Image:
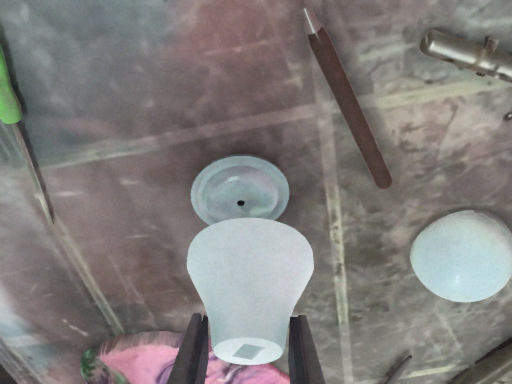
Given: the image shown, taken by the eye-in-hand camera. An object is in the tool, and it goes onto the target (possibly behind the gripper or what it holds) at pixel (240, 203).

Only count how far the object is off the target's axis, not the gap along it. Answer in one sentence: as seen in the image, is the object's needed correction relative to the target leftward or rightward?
Its needed correction is leftward.
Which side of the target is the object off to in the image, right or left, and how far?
Right, 3 mm
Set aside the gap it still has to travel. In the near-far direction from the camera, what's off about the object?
It's too far from the camera.
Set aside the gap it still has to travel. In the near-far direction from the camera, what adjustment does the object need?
Move it nearer the camera.
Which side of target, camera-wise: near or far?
Far.
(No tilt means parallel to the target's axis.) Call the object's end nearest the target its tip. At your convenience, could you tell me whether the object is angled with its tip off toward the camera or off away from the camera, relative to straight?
Toward
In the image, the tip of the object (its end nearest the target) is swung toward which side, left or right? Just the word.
right
